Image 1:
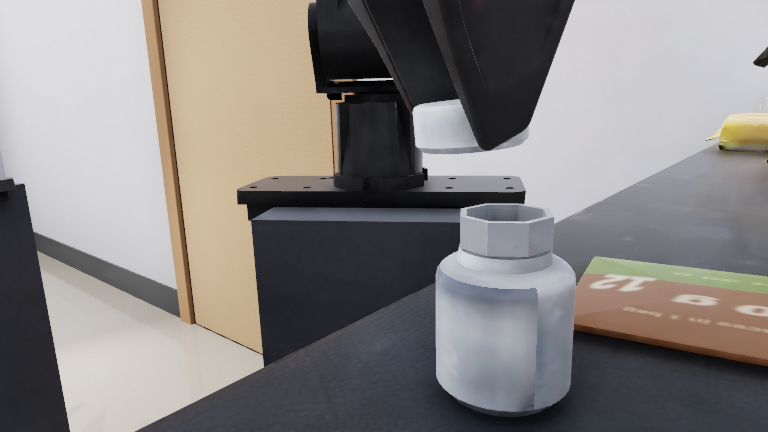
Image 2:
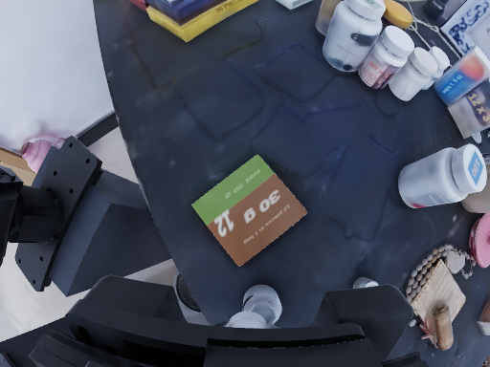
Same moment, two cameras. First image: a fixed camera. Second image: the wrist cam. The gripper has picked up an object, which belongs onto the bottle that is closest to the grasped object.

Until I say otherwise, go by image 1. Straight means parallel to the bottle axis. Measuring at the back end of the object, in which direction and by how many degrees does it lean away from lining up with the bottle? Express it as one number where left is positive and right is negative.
+4°
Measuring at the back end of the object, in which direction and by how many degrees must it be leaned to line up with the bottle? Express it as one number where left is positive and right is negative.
-4°
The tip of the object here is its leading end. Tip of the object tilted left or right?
Right
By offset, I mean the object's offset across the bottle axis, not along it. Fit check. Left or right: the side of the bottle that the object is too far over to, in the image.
Left
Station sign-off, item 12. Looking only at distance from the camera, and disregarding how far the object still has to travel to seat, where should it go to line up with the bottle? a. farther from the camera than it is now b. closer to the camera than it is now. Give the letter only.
b
